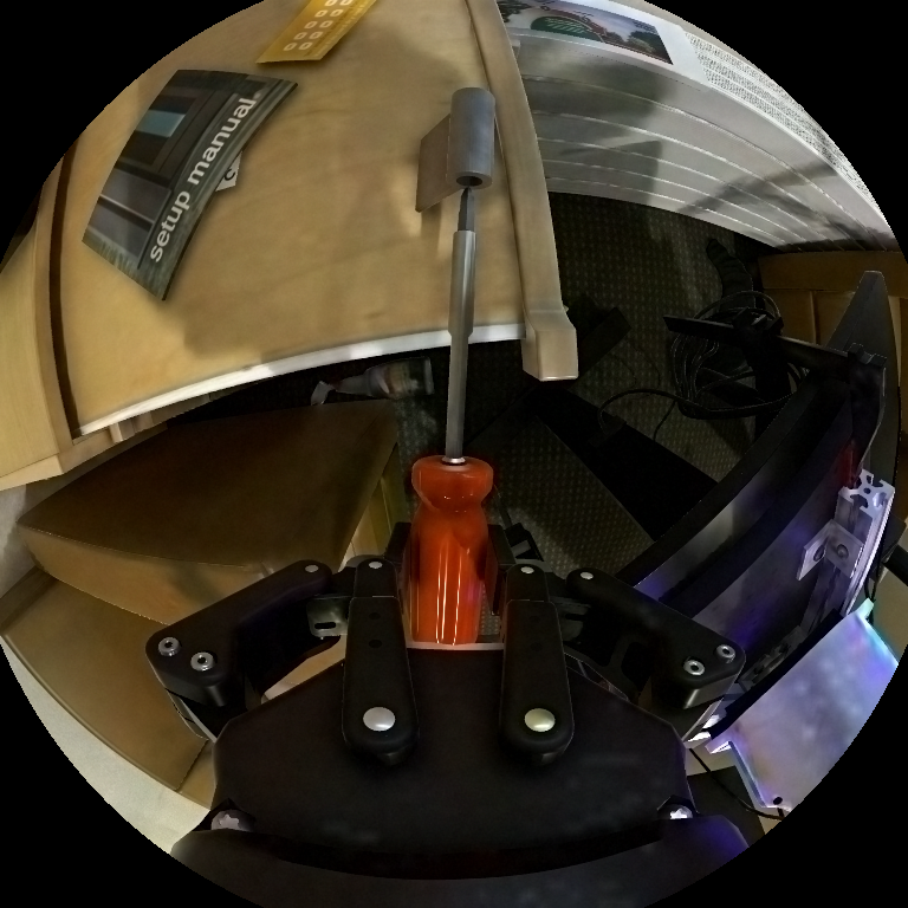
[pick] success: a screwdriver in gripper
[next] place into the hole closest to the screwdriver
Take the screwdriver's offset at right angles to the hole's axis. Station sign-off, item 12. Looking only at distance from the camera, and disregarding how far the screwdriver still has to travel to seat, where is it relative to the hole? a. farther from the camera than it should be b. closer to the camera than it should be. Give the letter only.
a
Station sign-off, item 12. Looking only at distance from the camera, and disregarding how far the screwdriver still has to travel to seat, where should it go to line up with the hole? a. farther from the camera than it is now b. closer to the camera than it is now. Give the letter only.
b
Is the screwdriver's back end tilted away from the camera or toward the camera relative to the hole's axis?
Toward
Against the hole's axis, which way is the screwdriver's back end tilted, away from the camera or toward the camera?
Toward
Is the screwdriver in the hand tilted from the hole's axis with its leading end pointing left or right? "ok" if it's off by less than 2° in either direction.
ok
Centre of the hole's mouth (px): [469, 181]
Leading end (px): [467, 188]
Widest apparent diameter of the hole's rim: 27 px
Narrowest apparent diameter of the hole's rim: 10 px
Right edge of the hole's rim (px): [482, 182]
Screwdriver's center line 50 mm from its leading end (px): [461, 306]
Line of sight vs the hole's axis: 64°
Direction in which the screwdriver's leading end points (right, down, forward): [0.05, -0.98, -0.21]
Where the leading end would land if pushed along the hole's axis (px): [468, 184]
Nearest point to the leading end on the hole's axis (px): [469, 185]
